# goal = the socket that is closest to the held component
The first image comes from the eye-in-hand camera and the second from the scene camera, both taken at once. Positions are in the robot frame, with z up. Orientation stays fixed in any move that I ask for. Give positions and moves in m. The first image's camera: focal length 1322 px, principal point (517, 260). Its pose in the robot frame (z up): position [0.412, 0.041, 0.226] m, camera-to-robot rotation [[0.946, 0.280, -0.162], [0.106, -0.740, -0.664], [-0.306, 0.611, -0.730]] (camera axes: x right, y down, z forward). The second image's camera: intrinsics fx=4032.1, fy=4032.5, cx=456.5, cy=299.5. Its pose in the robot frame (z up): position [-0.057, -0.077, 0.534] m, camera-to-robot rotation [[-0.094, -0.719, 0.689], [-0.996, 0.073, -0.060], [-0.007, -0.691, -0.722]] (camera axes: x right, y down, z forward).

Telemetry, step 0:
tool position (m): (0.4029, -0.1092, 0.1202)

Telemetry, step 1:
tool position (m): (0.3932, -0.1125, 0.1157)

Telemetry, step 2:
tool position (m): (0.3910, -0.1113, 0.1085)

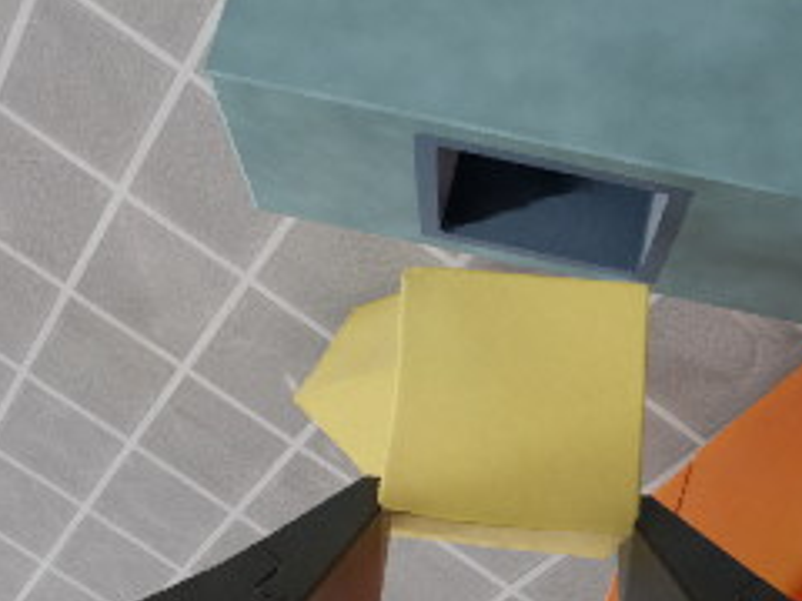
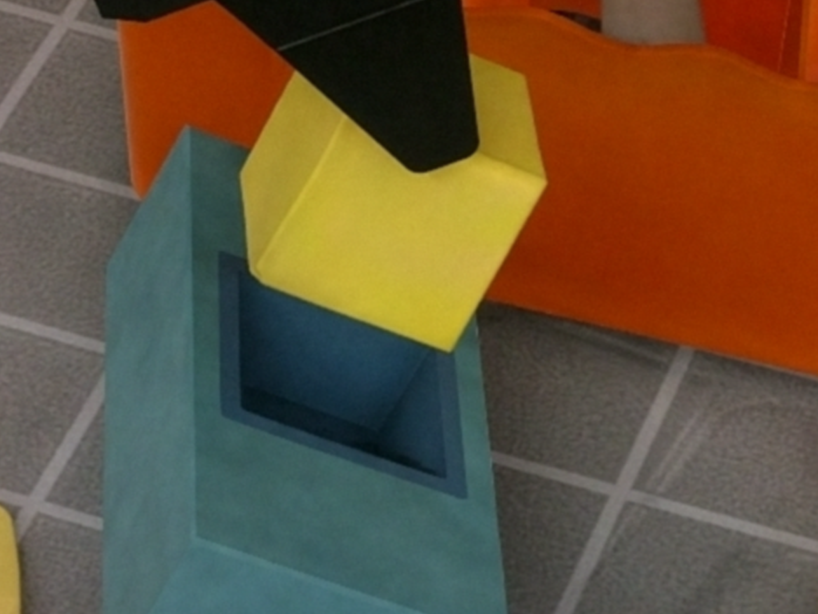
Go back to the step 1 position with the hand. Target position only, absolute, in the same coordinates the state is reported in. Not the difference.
(0.3932, -0.1125, 0.1157)
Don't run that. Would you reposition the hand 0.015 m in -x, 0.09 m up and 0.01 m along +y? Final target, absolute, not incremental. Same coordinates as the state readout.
(0.3760, -0.1013, 0.1985)
